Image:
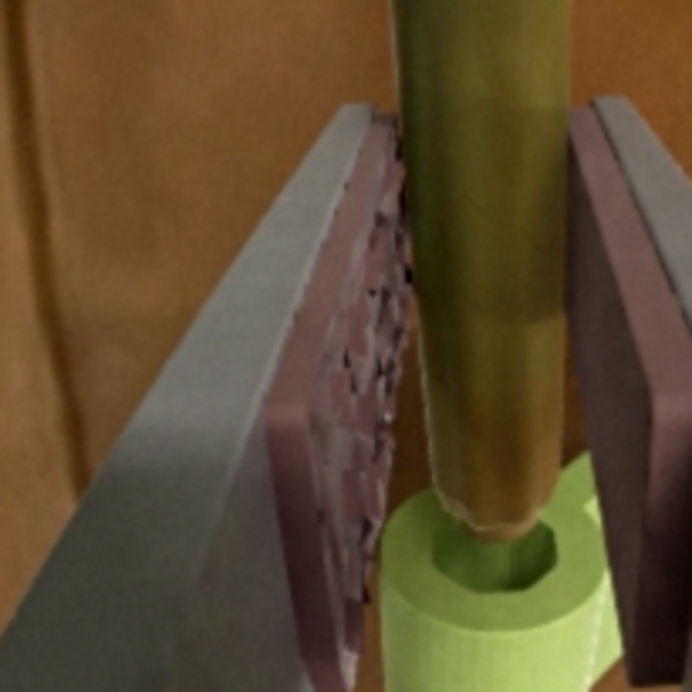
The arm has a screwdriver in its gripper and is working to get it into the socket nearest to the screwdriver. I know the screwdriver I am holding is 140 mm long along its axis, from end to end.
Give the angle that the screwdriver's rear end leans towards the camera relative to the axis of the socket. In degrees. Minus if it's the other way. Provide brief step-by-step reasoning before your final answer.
If it were straight, the screwdriver would be seen about 47° from end-on
It's seen about 43° from end-on
Its rear end leans 47 - 43 = 4° nearer to the camera, so its leading end points further from the camera
=> 4
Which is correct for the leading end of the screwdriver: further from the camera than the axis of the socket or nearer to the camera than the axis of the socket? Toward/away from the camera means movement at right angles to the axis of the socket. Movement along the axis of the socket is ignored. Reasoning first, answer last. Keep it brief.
Leading end at (497, 520), socket at (494, 547)
Gap along the axis ≈ 8.1 mm
Pushed straight in, it lands at (494, 567)
Its miss has a component of 20.1 px nearer to the camera
Scale that way ≈ 5.47 px/mm
Offset = 20.1 / 5.47 = 3.7 mm
=> Nearer
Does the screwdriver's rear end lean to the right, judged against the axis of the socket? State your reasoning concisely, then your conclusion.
Leading end at (497, 520)
50 mm back along its center line: (484, 138)
If it were straight, that would be at (519, 121)
The difference has a component of 33.2 px to the left
At about 10.81 px/mm, that's 33.2 / 10.81 = 3.1 mm
Its rear end leans asin(3.1 / 50) = 4° that way, so its leading end points to the right
=> No
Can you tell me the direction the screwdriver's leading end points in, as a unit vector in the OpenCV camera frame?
[0.03, 0.84, 0.54]
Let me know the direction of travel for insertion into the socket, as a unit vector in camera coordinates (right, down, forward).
[-0.04, 0.89, 0.46]
